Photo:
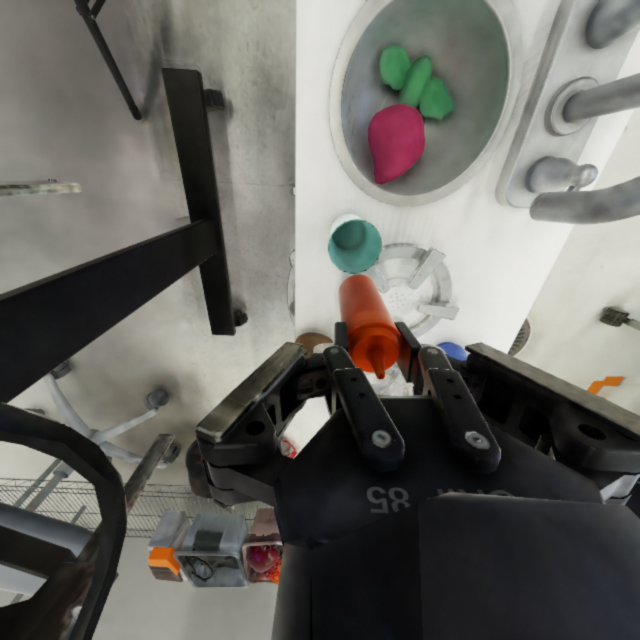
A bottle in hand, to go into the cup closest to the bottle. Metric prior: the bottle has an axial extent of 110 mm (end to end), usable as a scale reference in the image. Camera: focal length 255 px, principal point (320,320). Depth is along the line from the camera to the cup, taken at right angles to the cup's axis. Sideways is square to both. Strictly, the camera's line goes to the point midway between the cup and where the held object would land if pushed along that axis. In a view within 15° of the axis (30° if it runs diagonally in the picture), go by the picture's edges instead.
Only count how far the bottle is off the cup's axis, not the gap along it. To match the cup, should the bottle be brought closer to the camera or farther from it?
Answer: Closer
